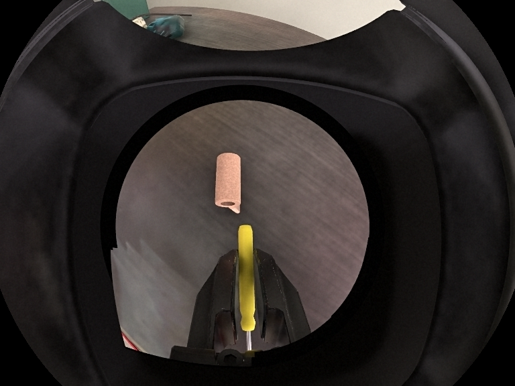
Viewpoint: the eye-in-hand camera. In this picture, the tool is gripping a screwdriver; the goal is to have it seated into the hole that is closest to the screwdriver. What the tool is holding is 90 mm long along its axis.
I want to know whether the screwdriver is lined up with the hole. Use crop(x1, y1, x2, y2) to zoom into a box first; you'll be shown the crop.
crop(190, 170, 310, 290)
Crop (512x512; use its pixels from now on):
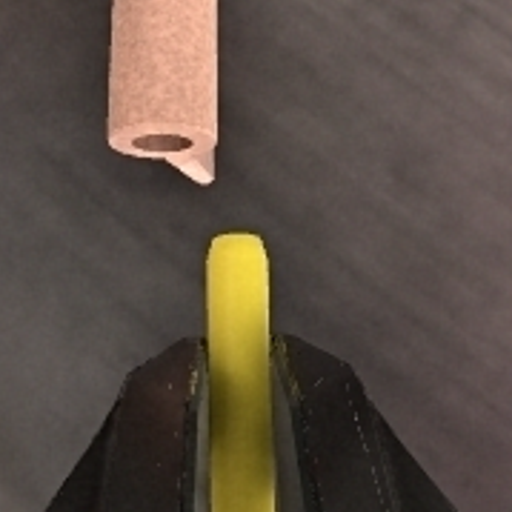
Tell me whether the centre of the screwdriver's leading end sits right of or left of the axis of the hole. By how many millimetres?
10.7 mm right
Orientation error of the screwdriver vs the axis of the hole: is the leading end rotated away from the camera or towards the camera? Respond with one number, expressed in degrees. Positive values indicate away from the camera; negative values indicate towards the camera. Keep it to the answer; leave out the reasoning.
5
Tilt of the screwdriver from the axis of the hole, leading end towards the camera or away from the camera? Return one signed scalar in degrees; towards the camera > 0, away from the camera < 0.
-5
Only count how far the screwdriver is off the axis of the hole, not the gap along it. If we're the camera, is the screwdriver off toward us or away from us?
toward us
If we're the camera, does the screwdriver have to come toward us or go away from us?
away from us
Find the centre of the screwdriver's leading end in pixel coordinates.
(236, 239)
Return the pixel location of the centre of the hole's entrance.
(162, 143)
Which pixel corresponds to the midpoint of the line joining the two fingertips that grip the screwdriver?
(238, 348)
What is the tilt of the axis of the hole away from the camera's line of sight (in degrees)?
73
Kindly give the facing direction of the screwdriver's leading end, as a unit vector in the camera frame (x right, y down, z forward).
[-0.03, -0.91, 0.41]
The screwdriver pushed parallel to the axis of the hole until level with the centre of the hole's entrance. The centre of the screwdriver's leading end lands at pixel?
(234, 135)
